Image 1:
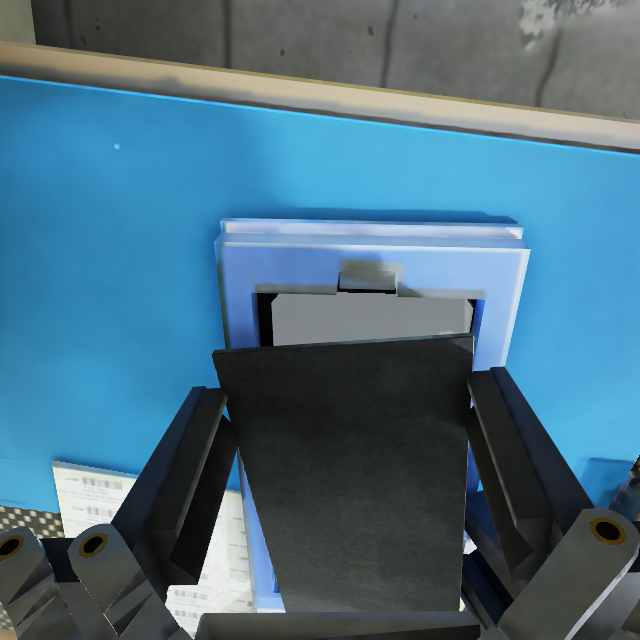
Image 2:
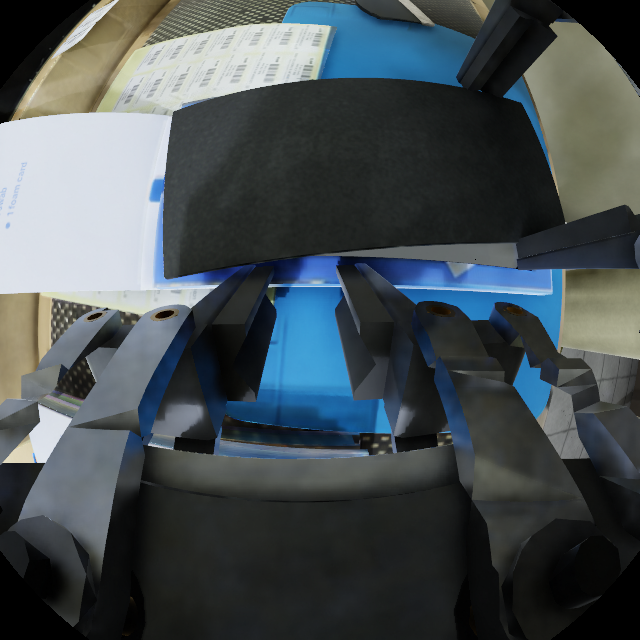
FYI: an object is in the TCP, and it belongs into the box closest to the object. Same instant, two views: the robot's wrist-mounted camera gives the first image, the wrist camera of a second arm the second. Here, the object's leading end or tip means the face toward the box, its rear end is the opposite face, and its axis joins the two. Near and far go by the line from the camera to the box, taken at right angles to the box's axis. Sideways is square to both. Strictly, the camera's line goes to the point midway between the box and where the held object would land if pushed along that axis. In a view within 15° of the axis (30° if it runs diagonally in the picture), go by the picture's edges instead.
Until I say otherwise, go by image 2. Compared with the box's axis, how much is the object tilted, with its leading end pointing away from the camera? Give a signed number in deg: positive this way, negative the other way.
1
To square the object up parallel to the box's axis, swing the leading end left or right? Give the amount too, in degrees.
Left, 2 degrees
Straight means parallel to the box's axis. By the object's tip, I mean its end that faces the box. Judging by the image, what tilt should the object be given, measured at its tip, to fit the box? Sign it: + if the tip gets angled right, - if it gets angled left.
-2°
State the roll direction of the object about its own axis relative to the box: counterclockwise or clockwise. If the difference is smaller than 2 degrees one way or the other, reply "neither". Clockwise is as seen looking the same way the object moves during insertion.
Counterclockwise
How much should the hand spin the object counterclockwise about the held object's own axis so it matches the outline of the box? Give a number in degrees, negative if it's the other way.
-7
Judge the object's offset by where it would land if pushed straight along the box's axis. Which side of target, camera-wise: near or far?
Near.
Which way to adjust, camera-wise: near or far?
Far.
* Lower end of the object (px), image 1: [360, 523]
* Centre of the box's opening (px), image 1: [357, 472]
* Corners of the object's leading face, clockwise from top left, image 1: [212, 350], [473, 332], [457, 636], [293, 636]
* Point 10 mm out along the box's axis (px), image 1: [357, 491]
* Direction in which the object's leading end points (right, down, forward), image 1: [0.06, -0.51, 0.86]
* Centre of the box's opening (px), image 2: [381, 172]
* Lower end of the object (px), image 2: [385, 148]
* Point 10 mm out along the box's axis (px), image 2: [387, 161]
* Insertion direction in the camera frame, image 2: [-0.03, -0.03, 1.00]
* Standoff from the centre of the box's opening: 22.1 mm
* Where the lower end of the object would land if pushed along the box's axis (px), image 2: [373, 174]
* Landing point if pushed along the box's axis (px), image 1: [360, 479]
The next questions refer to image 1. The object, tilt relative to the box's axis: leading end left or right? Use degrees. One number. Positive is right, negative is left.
0
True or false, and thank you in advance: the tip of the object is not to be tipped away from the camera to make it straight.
False
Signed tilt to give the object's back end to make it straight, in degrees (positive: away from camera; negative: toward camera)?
-3°
